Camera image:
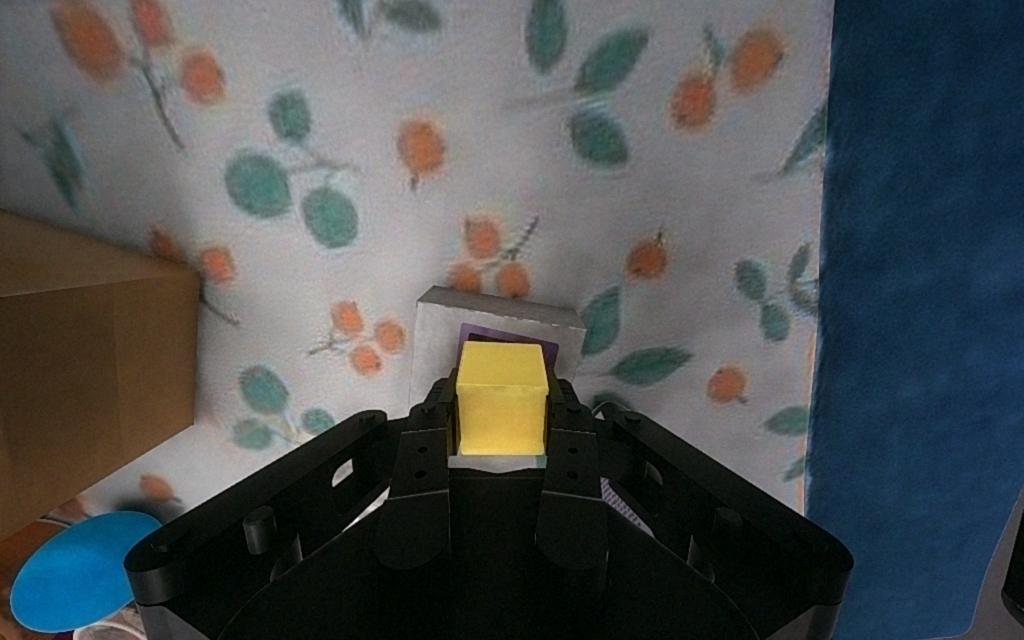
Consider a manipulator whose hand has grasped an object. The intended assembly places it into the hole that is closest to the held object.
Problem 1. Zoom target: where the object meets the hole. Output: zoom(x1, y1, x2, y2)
zoom(400, 250, 600, 450)
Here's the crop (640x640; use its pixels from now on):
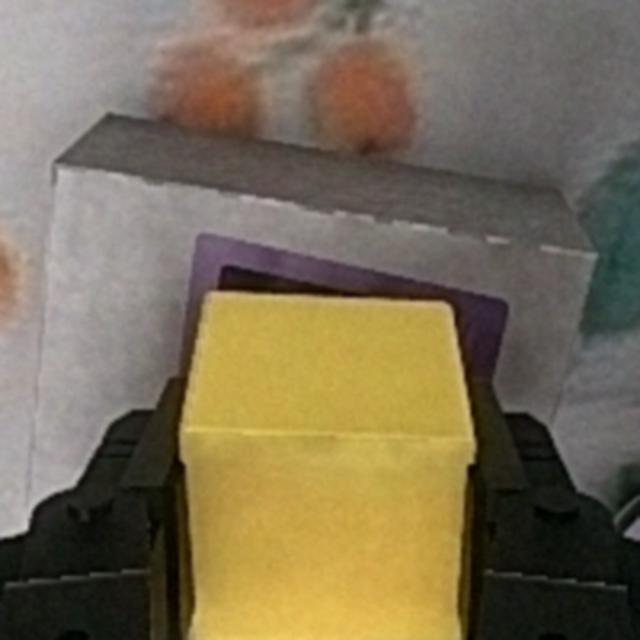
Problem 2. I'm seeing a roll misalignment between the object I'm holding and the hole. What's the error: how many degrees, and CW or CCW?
10° CCW
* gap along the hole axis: 0.0039 m
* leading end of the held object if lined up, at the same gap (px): (328, 420)
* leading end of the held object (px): (331, 398)
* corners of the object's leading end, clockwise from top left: (205, 289), (452, 287), (445, 497), (220, 499)
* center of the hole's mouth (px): (329, 408)
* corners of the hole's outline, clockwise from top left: (220, 265), (481, 308), (429, 539), (187, 501)
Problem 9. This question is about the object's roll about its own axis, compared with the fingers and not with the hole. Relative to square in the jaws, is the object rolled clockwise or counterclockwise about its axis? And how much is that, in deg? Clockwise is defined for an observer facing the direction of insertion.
counterclockwise, 1 degree
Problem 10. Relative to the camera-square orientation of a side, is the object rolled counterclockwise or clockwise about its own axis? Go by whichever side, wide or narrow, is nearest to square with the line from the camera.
counterclockwise
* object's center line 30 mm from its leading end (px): (327, 531)
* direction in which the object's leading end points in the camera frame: [-0.01, -0.42, 0.91]
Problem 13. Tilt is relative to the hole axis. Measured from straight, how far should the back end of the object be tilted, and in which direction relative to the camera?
6°, toward the camera
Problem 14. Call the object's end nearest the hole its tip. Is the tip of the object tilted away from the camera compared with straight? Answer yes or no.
no
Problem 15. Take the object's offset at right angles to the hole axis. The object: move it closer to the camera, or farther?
Farther
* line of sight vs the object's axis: 34 degrees
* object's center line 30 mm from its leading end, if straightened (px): (322, 510)
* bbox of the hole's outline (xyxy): [187, 265, 481, 539]
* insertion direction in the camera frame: [0.01, -0.32, 0.95]
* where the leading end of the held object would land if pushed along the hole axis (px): (332, 386)
